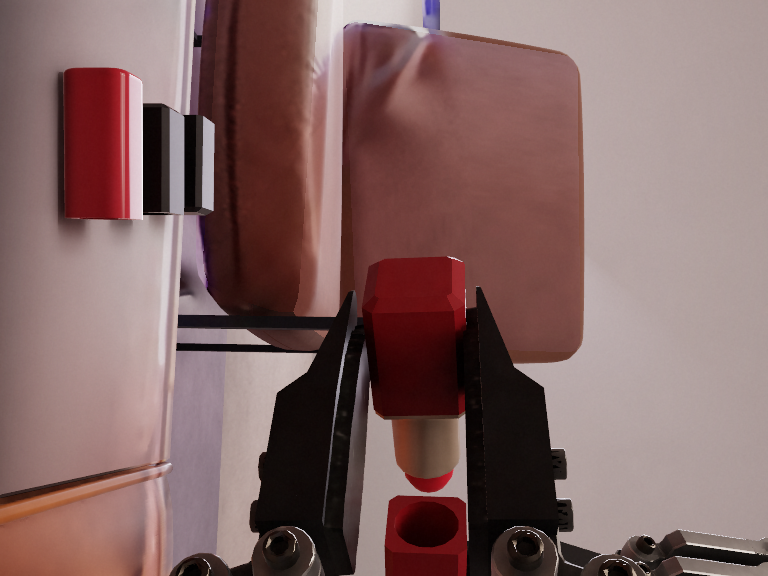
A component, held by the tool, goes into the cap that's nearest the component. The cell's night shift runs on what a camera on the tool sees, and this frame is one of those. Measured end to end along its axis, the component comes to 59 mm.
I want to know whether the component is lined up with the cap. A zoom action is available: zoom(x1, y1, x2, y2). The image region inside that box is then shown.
zoom(230, 276, 530, 576)
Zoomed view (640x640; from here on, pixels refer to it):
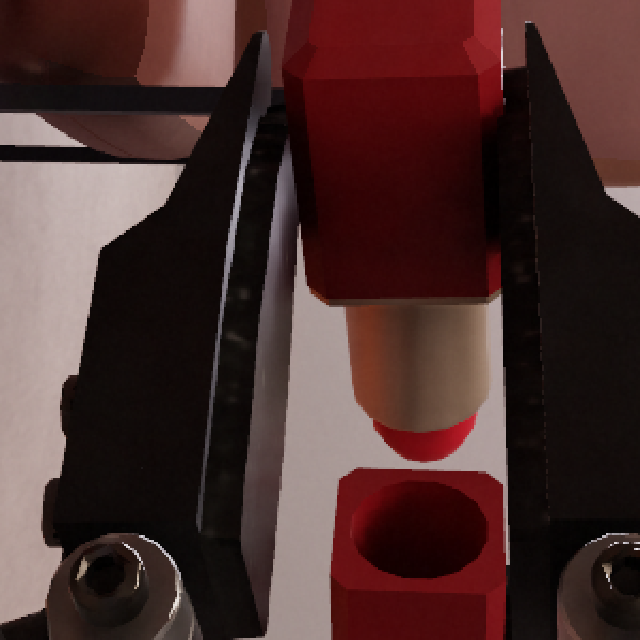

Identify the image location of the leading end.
(426, 442)

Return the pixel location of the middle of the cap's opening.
(419, 528)

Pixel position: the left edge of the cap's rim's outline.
(349, 527)

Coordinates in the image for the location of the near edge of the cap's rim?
(419, 579)

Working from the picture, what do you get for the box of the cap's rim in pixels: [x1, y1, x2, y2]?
[350, 480, 487, 579]

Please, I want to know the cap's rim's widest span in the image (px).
138 px

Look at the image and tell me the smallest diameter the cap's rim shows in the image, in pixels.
98 px

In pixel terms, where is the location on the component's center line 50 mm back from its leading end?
(398, 80)

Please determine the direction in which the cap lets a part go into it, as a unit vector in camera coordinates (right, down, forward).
[0.02, 0.89, 0.46]

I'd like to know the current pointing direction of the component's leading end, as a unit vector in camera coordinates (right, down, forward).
[0.08, 0.84, 0.53]

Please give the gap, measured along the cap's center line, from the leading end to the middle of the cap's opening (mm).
17.1 mm

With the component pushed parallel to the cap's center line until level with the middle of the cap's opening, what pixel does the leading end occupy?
(426, 554)

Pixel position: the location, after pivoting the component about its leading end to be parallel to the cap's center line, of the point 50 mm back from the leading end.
(427, 57)

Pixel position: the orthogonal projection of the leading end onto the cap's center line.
(419, 417)

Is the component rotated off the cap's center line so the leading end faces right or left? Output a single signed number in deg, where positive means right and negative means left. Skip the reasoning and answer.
3

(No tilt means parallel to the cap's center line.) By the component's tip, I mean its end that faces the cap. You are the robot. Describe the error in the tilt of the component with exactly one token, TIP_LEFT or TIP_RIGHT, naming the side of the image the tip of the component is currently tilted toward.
TIP_RIGHT

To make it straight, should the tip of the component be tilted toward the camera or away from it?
The tip should be tilted 5° toward the camera.

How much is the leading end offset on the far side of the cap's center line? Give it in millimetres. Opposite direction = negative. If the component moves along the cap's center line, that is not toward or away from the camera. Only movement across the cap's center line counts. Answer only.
-4.4

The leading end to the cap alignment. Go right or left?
Left
